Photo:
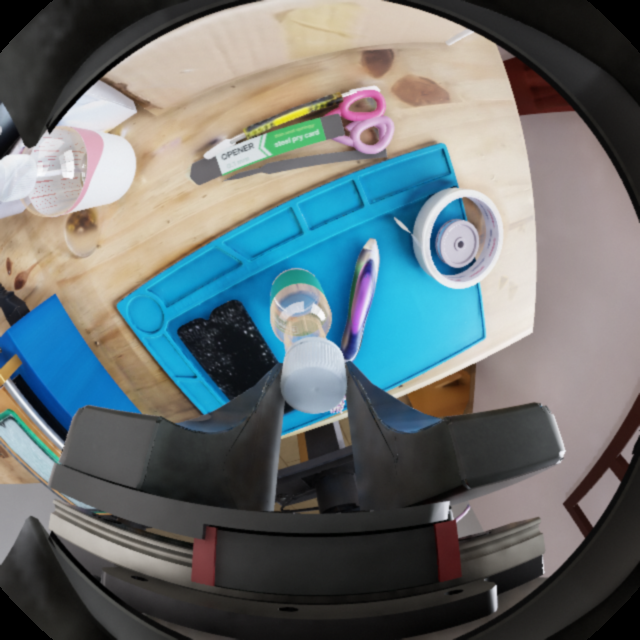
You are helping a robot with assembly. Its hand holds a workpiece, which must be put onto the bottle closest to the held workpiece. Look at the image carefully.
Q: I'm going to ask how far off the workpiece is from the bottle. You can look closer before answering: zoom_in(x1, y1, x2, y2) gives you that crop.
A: zoom_in(220, 280, 360, 420)
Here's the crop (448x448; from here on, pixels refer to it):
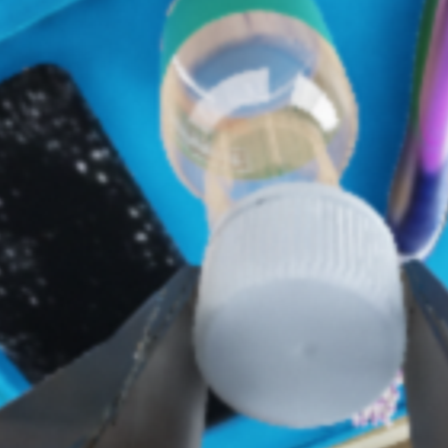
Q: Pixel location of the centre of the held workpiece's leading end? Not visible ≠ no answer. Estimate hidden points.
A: (300,265)
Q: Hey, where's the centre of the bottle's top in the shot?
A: (279,223)
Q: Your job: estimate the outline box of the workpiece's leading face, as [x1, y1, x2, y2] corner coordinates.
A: [205, 181, 396, 340]
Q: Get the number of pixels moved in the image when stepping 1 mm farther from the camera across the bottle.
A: 4.5
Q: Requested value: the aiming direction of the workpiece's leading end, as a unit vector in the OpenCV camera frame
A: [-0.01, -0.43, 0.90]
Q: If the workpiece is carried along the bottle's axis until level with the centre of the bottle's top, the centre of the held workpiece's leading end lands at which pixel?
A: (286,200)
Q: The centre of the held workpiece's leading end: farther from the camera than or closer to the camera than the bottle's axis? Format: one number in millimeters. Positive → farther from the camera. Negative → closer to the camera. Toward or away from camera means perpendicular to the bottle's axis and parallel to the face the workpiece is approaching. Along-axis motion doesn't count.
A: -4.7
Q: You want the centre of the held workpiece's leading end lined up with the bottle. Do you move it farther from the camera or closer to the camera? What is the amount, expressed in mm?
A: Farther, 4.7 mm
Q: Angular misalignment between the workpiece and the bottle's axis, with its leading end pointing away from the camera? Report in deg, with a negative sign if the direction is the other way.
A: 3
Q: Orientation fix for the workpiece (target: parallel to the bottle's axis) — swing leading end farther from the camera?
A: No
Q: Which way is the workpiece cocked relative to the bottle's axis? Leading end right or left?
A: Right
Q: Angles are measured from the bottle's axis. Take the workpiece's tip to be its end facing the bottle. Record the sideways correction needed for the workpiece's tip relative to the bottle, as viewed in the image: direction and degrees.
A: Left, 8°
